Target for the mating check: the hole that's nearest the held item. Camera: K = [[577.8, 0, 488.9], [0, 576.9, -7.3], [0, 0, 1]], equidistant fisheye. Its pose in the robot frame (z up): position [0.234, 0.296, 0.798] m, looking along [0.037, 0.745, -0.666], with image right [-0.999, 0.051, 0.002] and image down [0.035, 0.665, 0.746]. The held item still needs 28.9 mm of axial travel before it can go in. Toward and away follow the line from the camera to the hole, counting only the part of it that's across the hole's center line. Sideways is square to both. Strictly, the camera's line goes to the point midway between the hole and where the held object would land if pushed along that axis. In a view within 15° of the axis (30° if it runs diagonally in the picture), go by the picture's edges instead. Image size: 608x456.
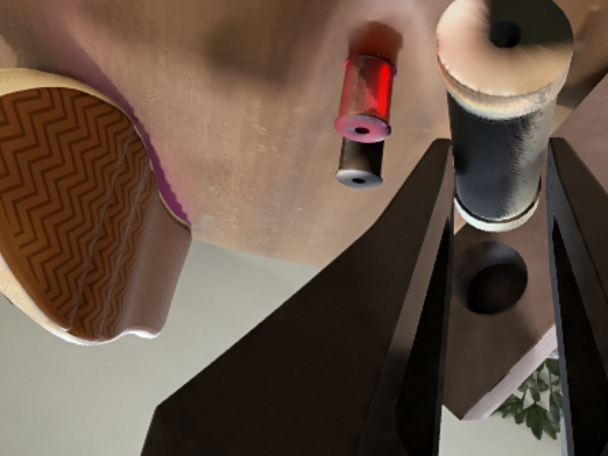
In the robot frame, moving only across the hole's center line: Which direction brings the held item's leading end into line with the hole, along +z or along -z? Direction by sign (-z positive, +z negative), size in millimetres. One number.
-13.7
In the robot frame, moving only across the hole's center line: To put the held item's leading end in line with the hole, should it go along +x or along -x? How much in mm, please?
6.1 mm +x
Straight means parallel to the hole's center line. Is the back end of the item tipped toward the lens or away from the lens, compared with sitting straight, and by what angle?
Toward the lens, 4°
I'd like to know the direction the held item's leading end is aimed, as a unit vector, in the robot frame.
[0.06, 1.00, 0.00]
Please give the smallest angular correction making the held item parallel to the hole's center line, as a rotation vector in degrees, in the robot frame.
[0, 0, 9]
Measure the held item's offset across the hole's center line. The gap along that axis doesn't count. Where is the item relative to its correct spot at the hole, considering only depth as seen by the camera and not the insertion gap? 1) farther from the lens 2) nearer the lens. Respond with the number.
1
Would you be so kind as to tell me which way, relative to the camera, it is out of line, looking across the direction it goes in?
Away from the camera
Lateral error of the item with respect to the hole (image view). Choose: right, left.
Right
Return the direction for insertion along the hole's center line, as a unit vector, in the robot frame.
[-0.09, 1.00, 0.00]
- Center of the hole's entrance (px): [488, 277]
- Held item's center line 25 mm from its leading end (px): [499, 146]
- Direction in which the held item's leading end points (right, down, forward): [-0.01, 0.66, 0.75]
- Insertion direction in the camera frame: [0.14, 0.66, 0.74]
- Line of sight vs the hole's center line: 16°
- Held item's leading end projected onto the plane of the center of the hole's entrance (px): [510, 230]
